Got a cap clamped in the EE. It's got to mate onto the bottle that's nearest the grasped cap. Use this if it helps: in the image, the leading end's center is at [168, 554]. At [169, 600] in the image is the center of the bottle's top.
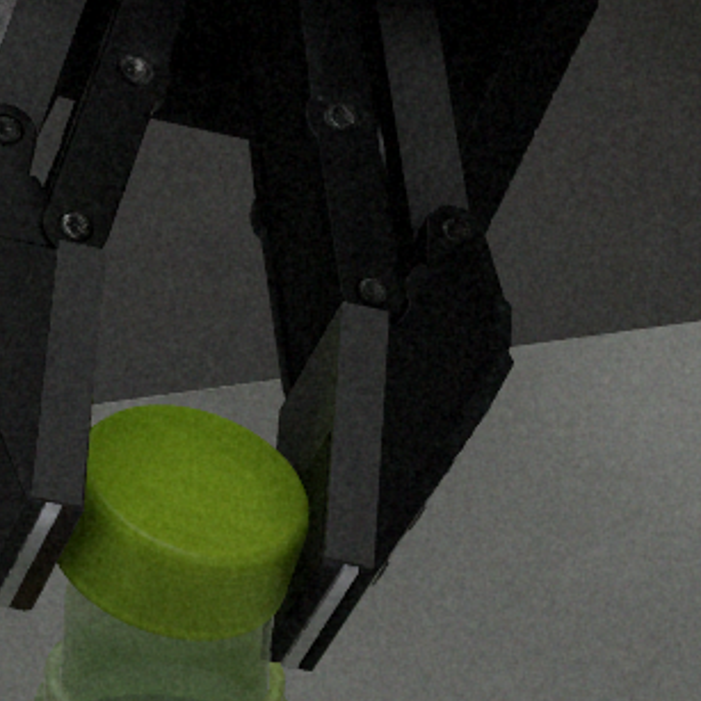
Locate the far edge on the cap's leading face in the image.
[177, 477]

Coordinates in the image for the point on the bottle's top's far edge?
[173, 547]

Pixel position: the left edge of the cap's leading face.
[48, 525]

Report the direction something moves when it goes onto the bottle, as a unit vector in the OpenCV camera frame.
[-0.05, 0.88, 0.48]

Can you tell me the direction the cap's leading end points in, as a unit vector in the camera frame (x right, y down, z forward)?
[-0.26, 0.75, 0.61]

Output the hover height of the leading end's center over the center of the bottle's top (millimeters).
6.5 mm

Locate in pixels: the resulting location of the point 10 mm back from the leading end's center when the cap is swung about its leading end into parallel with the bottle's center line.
[172, 483]

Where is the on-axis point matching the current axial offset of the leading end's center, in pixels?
[172, 555]

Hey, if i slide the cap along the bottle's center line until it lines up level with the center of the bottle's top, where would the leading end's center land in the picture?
[165, 600]

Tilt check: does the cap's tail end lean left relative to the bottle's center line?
No

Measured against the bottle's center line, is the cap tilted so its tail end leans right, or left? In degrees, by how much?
Right, 13 degrees

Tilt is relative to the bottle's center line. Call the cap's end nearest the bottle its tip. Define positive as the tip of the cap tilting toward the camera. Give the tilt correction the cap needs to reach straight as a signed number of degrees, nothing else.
10
